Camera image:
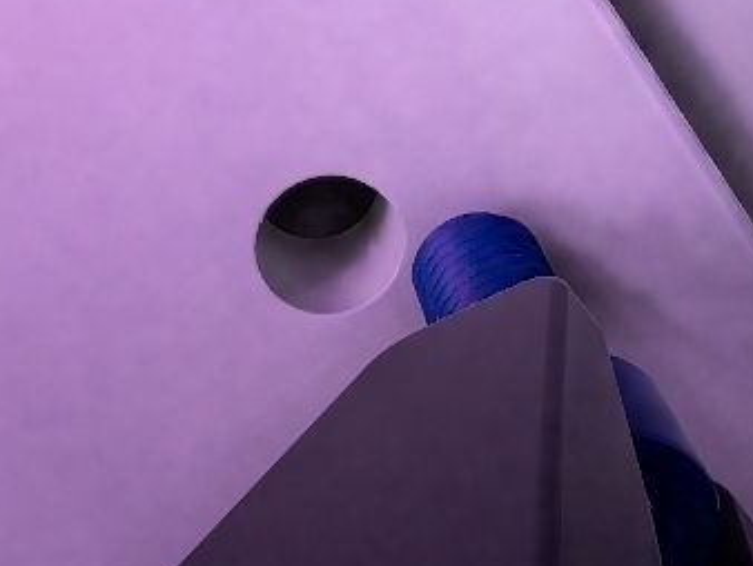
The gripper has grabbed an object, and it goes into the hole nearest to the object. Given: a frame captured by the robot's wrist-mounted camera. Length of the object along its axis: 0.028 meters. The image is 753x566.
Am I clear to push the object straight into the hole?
Not yet. Swing the object's rear end 7° closer to the camera, pivoting on its leading end. Shift the object 8 mm left and 3 mm closer to the camera. Then push it straight in.
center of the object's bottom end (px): (476, 266)
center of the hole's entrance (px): (330, 246)
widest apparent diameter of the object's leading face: 132 px
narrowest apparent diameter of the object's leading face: 113 px
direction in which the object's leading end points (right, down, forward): [-0.25, -0.38, 0.89]
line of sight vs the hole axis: 20°
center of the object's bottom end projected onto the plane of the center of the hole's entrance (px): (470, 253)
